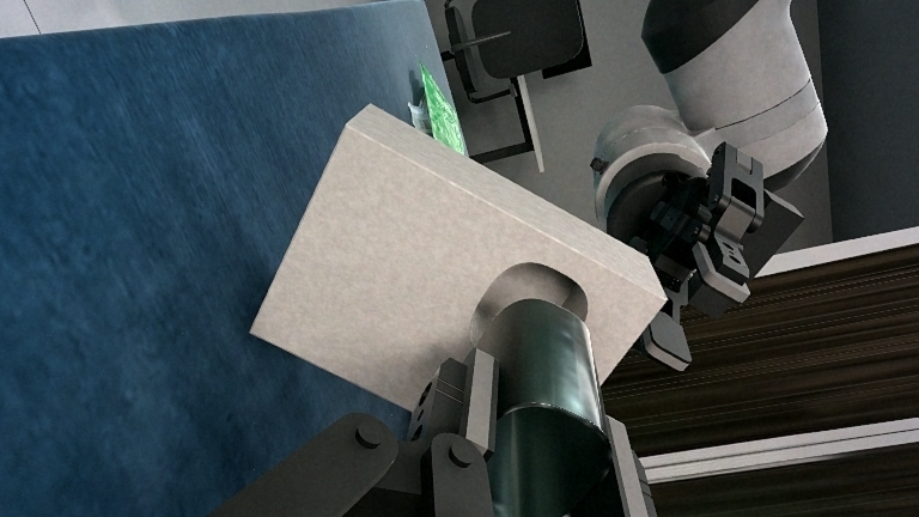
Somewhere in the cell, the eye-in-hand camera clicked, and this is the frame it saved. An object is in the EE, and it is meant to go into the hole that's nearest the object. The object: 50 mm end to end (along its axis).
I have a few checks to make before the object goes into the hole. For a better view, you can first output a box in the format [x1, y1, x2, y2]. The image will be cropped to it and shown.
[390, 187, 720, 517]
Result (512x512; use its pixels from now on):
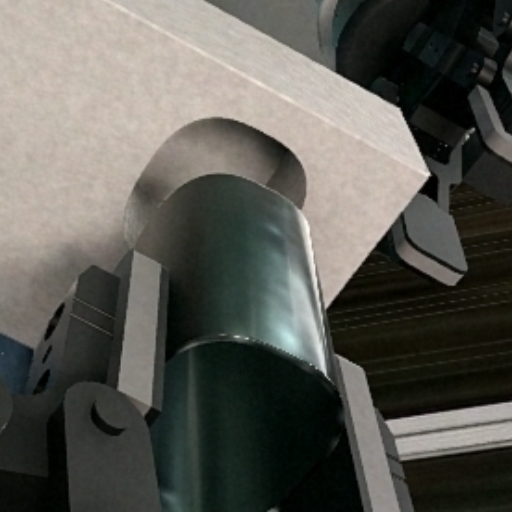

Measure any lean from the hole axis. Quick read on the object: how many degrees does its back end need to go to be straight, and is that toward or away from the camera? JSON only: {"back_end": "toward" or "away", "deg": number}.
{"back_end": "toward", "deg": 2}

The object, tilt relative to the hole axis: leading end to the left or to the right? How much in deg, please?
1° right

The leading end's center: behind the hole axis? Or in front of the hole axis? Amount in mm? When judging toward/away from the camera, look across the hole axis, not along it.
4.7 mm behind

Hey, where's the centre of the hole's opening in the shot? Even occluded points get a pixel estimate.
(213, 206)

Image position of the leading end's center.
(216, 256)

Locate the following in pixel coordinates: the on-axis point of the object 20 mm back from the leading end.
(217, 318)

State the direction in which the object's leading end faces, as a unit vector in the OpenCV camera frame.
[0.09, -0.42, 0.90]

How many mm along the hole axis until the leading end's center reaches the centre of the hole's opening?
11.4 mm

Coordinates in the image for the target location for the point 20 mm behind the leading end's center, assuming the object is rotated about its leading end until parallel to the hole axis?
(218, 316)

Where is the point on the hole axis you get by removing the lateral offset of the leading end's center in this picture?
(214, 235)

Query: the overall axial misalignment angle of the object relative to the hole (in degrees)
2
